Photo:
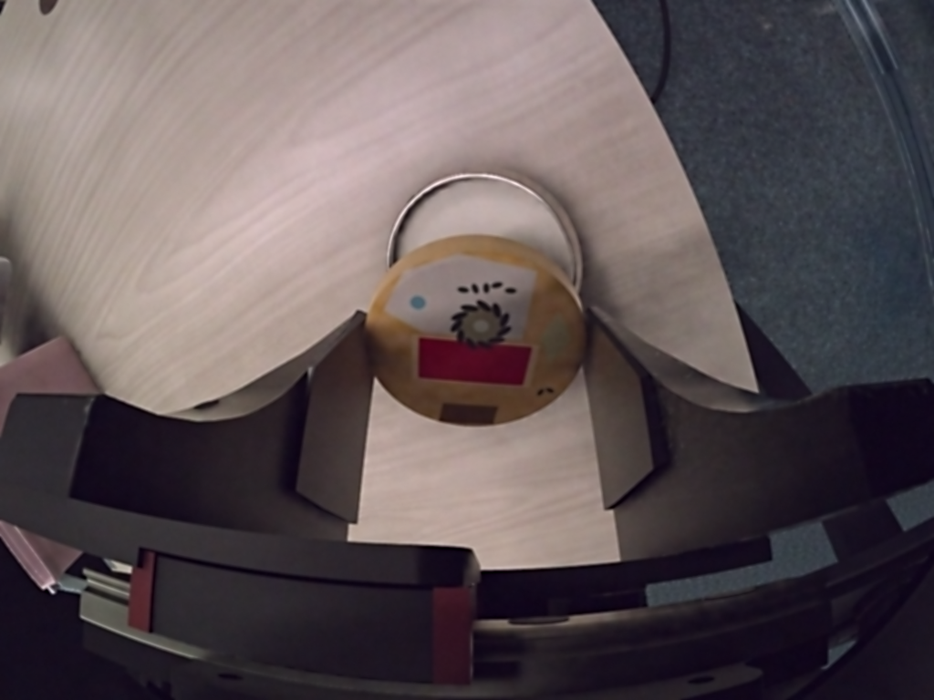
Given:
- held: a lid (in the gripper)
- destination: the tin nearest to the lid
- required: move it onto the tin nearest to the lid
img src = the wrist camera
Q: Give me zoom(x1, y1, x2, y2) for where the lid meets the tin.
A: zoom(230, 130, 760, 660)
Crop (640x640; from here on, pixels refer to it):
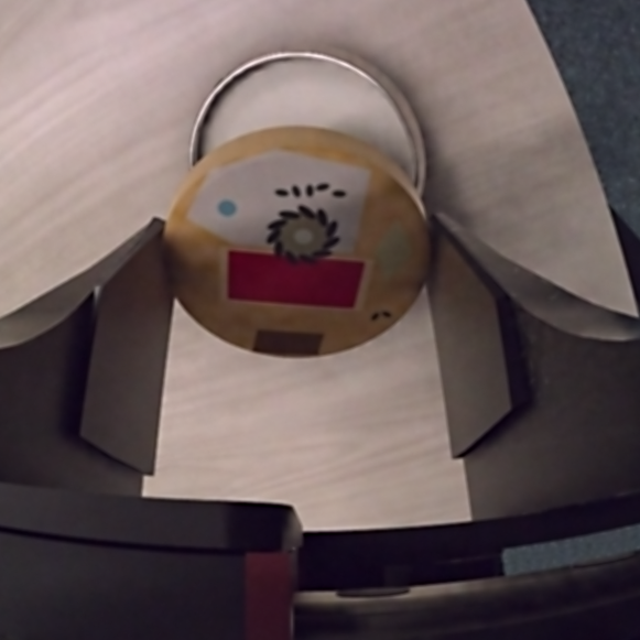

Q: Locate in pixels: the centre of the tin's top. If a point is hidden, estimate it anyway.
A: [297, 170]

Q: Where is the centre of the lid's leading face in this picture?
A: [296, 246]

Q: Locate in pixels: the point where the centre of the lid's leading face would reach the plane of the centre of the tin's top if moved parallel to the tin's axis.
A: [306, 230]

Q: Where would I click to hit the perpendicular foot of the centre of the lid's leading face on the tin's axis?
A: [286, 182]

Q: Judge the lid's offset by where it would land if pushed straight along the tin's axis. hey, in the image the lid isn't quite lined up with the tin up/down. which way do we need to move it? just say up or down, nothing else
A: up

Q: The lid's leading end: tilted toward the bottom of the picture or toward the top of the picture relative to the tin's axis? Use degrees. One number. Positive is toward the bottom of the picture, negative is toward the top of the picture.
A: -14

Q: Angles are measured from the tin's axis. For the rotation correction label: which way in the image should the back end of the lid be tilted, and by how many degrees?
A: Left, 13°

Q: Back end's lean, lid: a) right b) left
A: a
